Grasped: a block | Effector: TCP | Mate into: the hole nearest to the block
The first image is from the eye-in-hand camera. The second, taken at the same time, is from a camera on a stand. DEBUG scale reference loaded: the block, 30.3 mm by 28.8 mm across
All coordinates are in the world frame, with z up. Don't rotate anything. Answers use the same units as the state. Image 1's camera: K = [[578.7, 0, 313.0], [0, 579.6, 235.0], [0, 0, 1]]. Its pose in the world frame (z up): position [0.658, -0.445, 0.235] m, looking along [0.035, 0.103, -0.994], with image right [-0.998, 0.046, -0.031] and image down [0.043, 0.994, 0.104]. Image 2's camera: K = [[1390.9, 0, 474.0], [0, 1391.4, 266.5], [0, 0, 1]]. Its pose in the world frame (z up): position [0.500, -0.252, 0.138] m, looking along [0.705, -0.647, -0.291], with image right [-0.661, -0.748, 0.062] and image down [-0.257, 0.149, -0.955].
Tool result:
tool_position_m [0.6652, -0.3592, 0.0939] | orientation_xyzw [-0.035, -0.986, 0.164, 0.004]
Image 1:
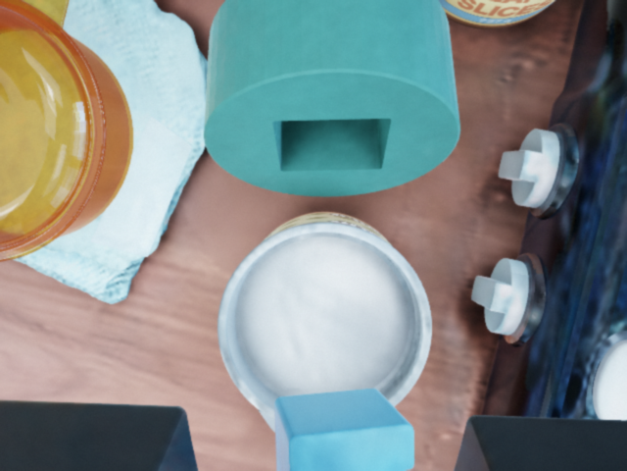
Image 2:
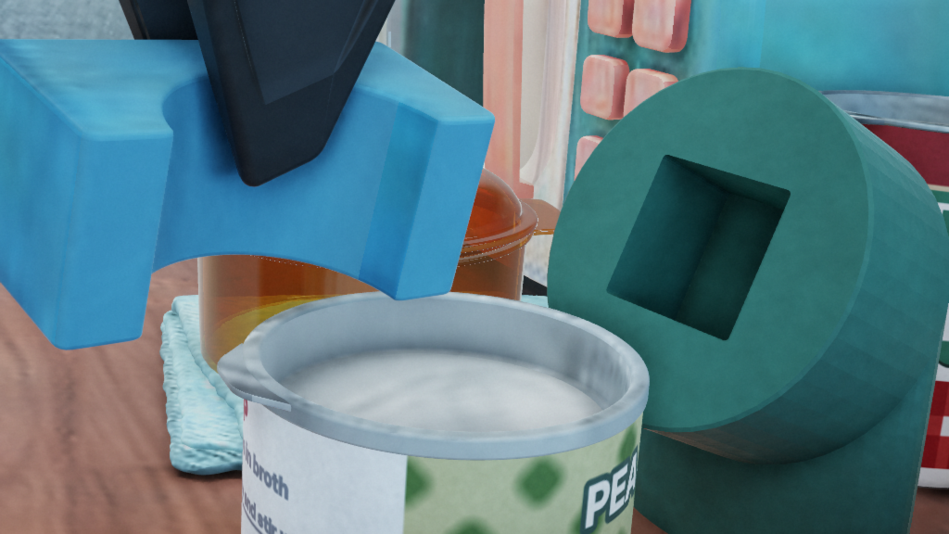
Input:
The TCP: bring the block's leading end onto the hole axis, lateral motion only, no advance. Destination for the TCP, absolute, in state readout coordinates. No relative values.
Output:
[0.6653, -0.3634, 0.1026]

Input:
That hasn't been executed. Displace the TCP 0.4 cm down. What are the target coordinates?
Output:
[0.6652, -0.3592, 0.0899]
